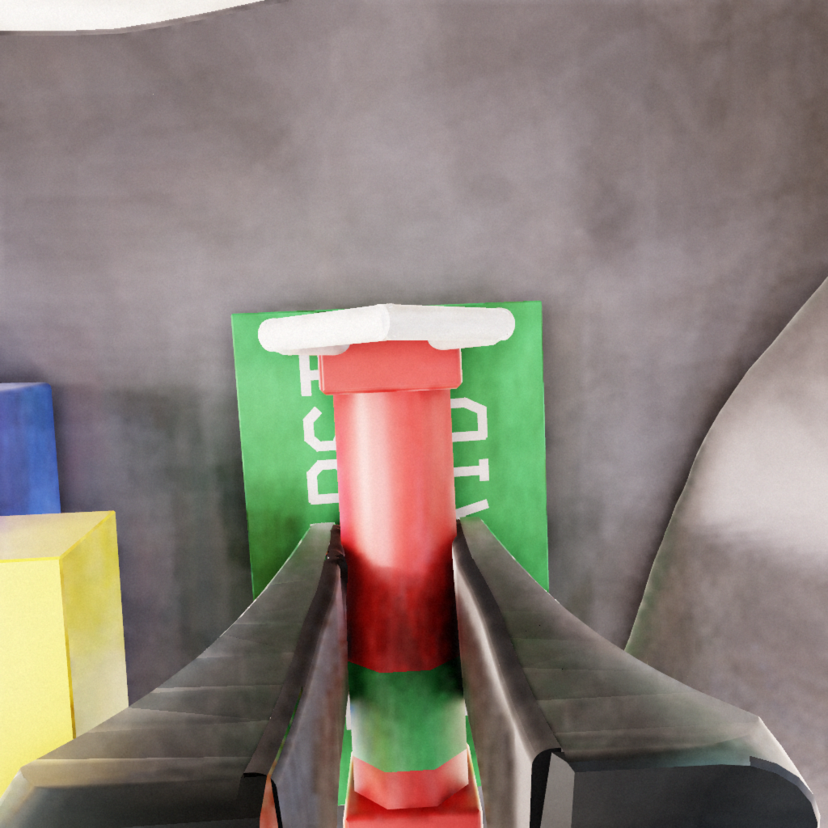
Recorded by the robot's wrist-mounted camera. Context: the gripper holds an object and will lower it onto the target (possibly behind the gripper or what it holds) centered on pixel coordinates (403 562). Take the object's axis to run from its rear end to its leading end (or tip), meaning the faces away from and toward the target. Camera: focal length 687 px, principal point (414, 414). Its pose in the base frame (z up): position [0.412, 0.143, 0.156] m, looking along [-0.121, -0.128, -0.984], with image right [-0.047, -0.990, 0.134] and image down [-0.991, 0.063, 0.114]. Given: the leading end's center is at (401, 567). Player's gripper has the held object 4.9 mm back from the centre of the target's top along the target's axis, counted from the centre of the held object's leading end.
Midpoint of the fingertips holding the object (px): (401, 567)
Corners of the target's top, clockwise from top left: (228, 311), (544, 298), (555, 778), (268, 817)
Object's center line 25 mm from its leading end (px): (402, 612)
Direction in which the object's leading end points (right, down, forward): [-0.03, -0.04, 1.00]
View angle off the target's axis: 20°
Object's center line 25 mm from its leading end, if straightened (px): (420, 623)
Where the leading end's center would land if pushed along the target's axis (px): (398, 559)
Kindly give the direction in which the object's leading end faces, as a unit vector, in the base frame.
[-0.08, -0.10, -0.99]
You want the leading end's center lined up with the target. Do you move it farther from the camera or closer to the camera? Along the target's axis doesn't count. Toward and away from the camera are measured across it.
Farther
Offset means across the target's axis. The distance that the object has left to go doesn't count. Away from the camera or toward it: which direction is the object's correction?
Away from the camera.
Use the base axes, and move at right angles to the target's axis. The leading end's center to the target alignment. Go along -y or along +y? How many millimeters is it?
1.1 mm -y
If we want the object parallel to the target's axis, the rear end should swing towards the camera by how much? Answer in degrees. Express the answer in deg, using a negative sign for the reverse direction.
-6
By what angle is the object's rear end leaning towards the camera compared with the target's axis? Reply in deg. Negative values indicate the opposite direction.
6
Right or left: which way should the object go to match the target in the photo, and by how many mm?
Right, 0.9 mm
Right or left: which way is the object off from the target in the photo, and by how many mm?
Left, 0.9 mm
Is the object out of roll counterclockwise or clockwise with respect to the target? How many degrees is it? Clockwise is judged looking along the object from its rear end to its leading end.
0°
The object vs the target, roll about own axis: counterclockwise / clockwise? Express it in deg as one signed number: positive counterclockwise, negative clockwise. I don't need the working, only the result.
0
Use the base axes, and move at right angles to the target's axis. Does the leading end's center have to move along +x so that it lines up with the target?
No
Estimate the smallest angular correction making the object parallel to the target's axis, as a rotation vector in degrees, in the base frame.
[6, -5, 0]
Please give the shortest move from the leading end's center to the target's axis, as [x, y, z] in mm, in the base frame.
[-0.7, -1.1, 0.0]
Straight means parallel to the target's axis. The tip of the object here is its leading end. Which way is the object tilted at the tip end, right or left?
Right
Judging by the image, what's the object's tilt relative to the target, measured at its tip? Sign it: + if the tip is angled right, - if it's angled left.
4°
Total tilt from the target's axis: 8°
